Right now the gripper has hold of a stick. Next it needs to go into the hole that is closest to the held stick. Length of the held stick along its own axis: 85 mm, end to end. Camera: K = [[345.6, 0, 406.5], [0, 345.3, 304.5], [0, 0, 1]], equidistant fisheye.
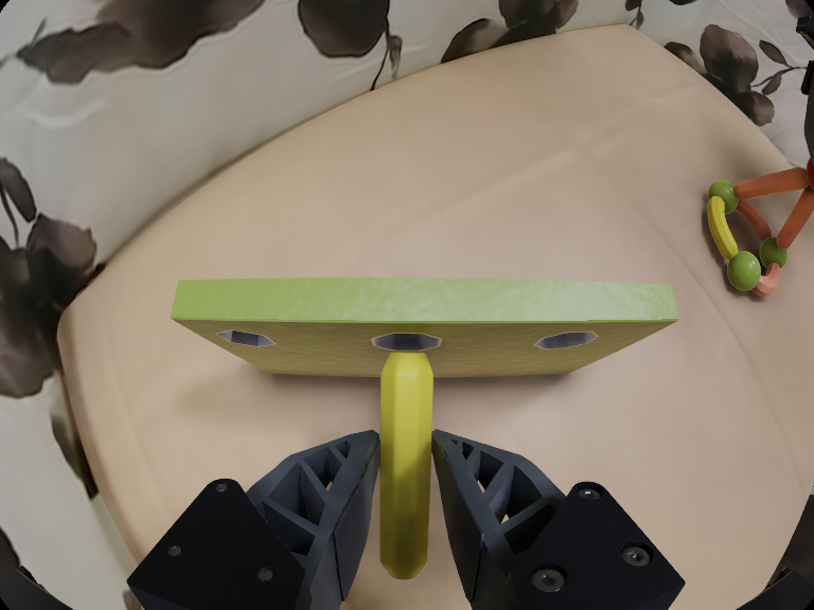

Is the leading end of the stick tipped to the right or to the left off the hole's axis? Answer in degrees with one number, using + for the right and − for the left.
0.9

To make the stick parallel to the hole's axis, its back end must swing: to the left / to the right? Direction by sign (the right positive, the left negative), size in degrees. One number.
0.9

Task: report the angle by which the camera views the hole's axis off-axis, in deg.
75.1°

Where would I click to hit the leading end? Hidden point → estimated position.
x=407, y=352

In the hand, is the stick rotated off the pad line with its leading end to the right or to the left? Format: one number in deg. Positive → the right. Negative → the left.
0.5

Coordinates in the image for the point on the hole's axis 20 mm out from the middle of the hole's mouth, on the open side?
x=406, y=402

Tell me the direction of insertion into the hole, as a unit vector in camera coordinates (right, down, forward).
[0.00, -0.93, 0.36]

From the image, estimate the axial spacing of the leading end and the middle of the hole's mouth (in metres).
0.0030 m

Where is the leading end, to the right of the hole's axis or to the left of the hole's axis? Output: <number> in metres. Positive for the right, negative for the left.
0.0003

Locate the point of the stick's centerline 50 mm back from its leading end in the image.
x=404, y=492

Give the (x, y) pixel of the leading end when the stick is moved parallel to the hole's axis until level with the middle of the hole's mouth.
x=407, y=344

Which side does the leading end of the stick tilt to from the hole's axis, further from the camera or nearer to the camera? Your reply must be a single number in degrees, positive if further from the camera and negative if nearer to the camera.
-12.1

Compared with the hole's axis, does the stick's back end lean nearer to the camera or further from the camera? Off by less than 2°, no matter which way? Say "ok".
Further
